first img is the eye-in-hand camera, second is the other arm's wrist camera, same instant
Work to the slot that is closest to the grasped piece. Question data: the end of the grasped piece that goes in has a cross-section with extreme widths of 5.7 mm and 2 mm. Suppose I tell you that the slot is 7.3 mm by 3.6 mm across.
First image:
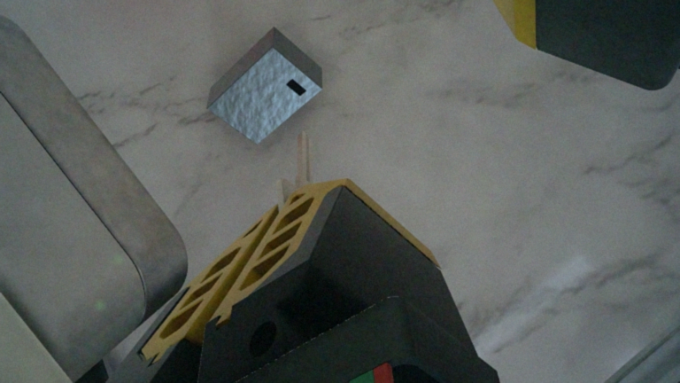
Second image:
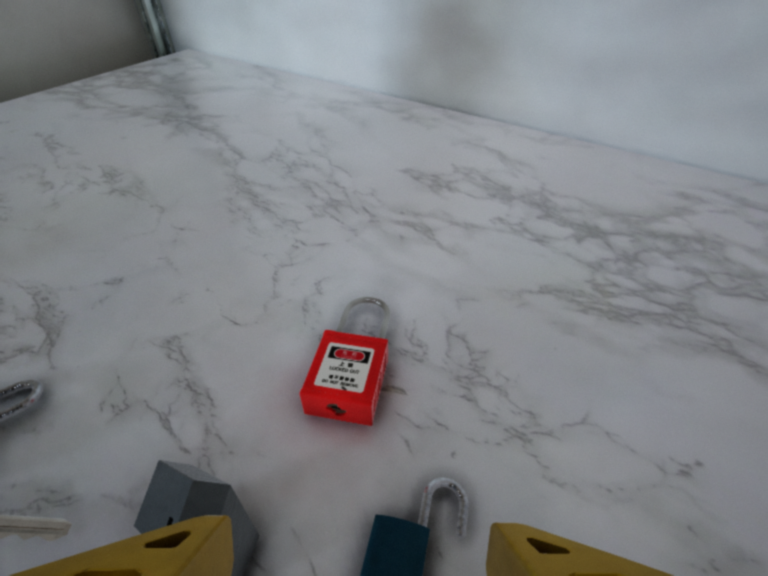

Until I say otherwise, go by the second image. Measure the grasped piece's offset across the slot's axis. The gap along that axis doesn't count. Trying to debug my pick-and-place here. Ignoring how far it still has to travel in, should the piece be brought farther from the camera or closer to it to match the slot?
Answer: Farther

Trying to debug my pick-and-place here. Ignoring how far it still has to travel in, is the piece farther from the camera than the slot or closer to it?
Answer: Closer

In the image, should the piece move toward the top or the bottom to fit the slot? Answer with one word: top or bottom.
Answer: top

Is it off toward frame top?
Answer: No
